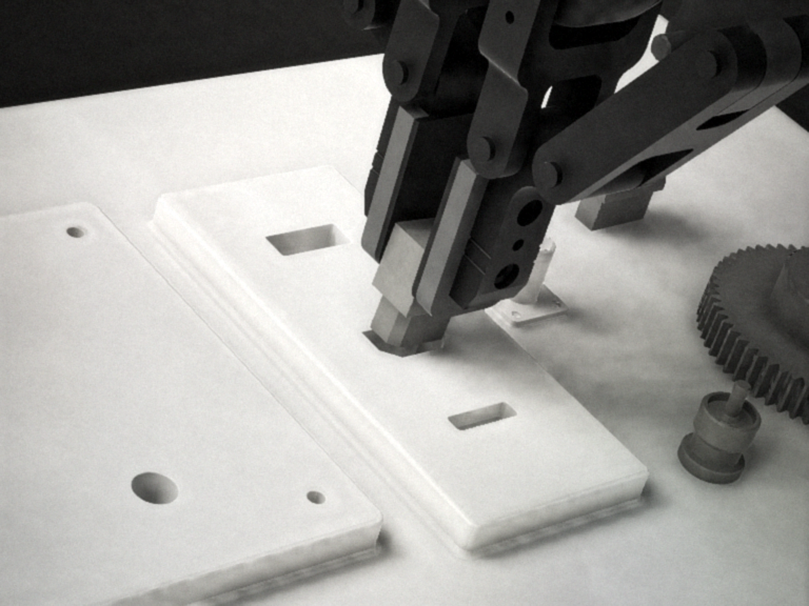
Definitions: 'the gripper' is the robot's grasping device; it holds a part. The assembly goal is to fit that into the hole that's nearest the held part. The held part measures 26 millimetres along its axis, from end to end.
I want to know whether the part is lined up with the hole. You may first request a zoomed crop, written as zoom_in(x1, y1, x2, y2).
zoom_in(330, 250, 480, 400)
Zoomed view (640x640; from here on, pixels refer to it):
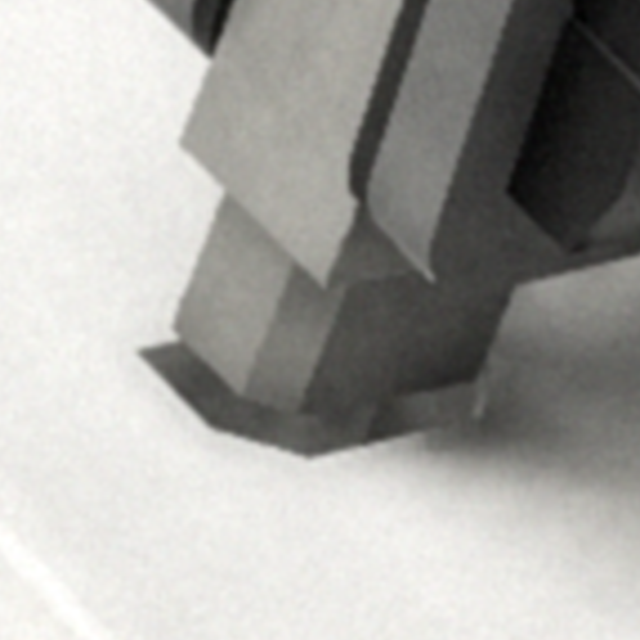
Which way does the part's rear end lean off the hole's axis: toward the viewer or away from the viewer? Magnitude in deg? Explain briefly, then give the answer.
If it were straight, the part would be seen about 56° from end-on
It's seen about 59° from end-on
Its rear end leans 59 - 56 = 3° away from the viewer, so its lower end points toward the viewer
Final answer: 3 deg away
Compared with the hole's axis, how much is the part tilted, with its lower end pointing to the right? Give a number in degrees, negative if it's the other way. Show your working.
Lower end at (338, 351)
10 mm back along its center line: (403, 190)
If it were straight, that would be at (391, 191)
The difference has a component of 11.2 px to the right
At about 20.11 px/mm, that's 11.2 / 20.11 = 0.6 mm
Its rear end leans asin(0.6 / 10) = 3° that way, so its lower end points to the left
Final answer: -3
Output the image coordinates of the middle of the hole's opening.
(337, 373)
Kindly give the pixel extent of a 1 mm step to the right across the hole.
19.9
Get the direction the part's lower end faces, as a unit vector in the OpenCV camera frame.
[-0.33, 0.80, 0.50]
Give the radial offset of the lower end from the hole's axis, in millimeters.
0.3
